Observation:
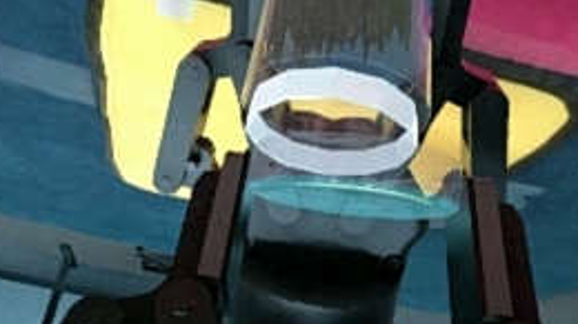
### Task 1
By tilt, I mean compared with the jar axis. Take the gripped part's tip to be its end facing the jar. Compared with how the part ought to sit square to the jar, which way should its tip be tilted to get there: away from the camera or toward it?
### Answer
Away from the camera

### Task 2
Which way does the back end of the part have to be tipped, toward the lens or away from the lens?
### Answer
Toward the lens

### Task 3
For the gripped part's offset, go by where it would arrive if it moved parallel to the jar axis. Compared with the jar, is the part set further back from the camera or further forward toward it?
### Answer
Further forward

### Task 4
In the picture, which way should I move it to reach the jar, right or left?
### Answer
left
